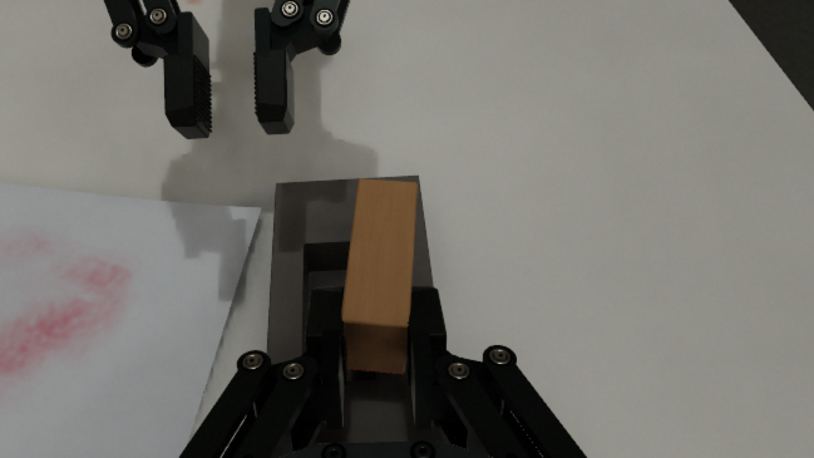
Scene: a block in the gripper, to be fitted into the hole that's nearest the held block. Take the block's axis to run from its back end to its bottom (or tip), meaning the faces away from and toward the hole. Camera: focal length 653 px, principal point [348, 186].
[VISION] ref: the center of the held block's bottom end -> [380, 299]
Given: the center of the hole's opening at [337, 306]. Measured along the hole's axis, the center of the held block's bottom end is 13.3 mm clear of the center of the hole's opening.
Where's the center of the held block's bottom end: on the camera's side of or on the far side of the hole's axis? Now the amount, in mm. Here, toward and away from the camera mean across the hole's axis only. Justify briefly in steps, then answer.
Bottom at [380, 299], hole at [337, 306]
Gap along the axis ≈ 13.3 mm
Pushed straight in, it lands at [380, 321]
Its miss has a component of 18.6 px towards the camera
Scale that way ≈ 2.82 px/mm
Offset = 18.6 / 2.82 = 6.6 mm
=> camera's side, 6.6 mm
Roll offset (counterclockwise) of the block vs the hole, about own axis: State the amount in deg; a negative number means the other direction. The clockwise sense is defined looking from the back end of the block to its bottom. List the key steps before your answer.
Across its bottom, its midline runs from [352, 297] to [408, 302]
Matched to the hole, that would run from [351, 301] to [408, 298]
So it's rolled about 8° clockwise
=> -8
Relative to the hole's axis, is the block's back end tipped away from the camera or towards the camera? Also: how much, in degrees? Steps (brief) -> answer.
If it were straight, the block would be seen about 30° from end-on
It's seen about 28° from end-on
Its back end leans 30 - 28 = 2° towards the camera, so its bottom points away from the camera
=> towards, 2 degrees
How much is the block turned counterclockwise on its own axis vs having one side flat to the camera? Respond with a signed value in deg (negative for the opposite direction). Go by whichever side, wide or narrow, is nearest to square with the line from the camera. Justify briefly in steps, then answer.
Across its bottom, its midline runs from [352, 297] to [408, 302]
Square to the camera, that would run from [351, 298] to [409, 300]
So it's rolled about 3° clockwise
=> -3
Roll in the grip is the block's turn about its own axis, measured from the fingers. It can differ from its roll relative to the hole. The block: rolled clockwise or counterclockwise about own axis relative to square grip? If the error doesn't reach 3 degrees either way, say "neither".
clockwise
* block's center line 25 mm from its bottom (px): [381, 255]
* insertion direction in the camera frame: [0.05, 0.64, 0.76]
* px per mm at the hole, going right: 3.1
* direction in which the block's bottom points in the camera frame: [0.03, 0.61, 0.79]
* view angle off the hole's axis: 30 degrees
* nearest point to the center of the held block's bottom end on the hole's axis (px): [334, 284]
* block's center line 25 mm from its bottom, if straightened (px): [379, 251]
